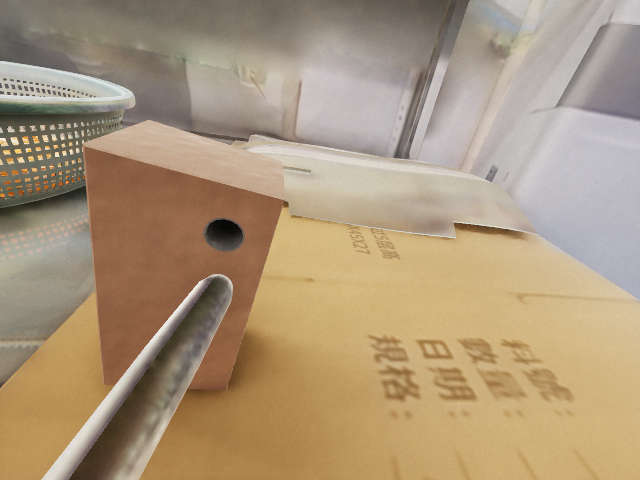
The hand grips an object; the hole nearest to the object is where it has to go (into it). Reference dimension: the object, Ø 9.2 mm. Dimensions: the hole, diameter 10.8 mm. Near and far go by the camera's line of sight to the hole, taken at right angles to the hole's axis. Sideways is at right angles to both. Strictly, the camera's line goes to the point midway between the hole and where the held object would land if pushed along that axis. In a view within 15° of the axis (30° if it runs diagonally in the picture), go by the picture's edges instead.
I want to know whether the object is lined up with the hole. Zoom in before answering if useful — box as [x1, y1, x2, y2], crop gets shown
[80, 170, 340, 430]
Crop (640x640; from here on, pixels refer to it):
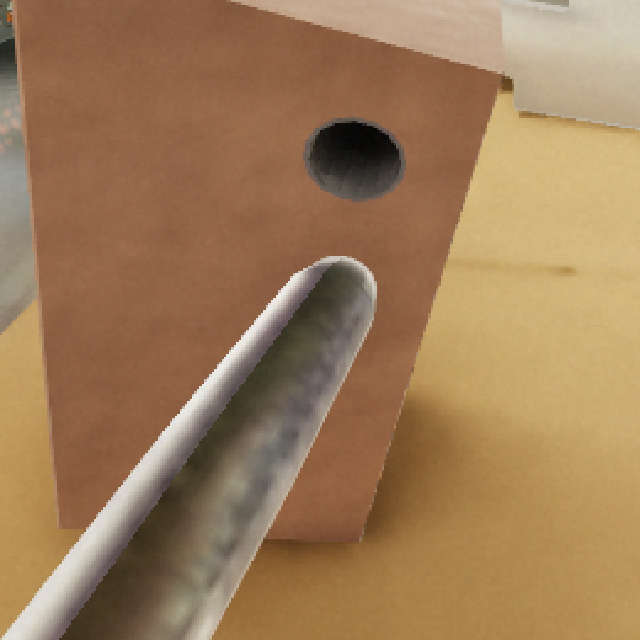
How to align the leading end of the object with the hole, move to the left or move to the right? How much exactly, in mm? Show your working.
Leading end at (347, 277), hole at (355, 160)
Gap along the axis ≈ 21.2 mm
Pushed straight in, it lands at (378, 163)
Its miss has a component of 22.4 px to the right
Scale that way ≈ 8.56 px/mm
Offset = 22.4 / 8.56 = 2.6 mm
=> left, 2.6 mm
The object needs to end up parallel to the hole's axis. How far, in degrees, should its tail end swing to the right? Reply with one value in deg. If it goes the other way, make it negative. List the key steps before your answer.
Leading end at (347, 277)
20 mm back along its center line: (227, 461)
If it were straight, that would be at (296, 466)
The difference has a component of 69.0 px to the left
At about 15.45 px/mm, that's 69.0 / 15.45 = 4.5 mm
Its tail end leans asin(4.5 / 20) = 13° that way, so its leading end points to the right
=> 13
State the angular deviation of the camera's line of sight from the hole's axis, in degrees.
33°
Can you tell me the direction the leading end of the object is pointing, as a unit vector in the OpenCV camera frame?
[0.09, -0.50, 0.86]
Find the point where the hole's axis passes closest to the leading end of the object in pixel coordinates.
(318, 275)
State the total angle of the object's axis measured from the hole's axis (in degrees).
13°
